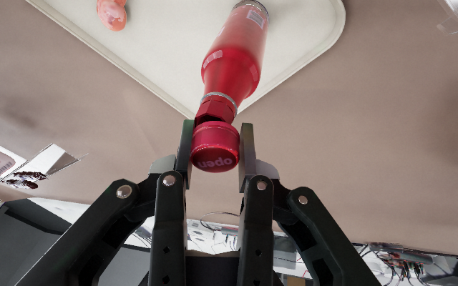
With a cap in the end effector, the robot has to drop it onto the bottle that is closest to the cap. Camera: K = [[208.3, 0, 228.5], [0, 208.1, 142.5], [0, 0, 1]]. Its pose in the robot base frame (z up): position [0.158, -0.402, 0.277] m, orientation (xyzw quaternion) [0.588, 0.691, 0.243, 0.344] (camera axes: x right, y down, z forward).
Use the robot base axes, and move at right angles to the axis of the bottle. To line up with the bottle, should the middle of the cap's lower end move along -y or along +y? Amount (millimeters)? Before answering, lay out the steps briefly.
Move right ≈ -4.4 mm, along [0.20, 0.98, 0.00]
Move farther from the camera ≈ -1.7 mm, along [0.98, -0.20, 0.00]
y: -4.4 × 0.98 + -1.7 × -0.2 = -4.0 mm
So: 4.0 mm -y

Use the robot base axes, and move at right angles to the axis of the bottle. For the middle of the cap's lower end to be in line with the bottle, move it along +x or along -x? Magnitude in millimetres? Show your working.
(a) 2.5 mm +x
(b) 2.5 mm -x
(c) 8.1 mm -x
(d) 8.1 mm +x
Move right ≈ -4.4 mm, along [0.20, 0.98, 0.00]
Move farther from the camera ≈ -1.7 mm, along [0.98, -0.20, 0.00]
x: -4.4 × 0.2 + -1.7 × 0.98 = -2.5 mm
So: b

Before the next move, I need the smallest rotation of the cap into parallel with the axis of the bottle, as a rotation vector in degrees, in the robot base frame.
[11, 0, 0]

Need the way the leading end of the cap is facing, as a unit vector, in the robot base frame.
[0.00, -0.18, -0.98]

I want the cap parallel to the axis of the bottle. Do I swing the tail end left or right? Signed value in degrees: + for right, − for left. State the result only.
-10

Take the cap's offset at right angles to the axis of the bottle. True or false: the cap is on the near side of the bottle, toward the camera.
False

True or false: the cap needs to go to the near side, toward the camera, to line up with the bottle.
True
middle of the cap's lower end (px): [216, 138]
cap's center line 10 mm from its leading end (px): [215, 150]
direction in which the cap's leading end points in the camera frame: [0.01, -0.76, 0.65]
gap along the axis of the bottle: 5.3 mm
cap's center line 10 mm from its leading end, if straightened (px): [212, 150]
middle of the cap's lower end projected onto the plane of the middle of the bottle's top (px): [217, 131]
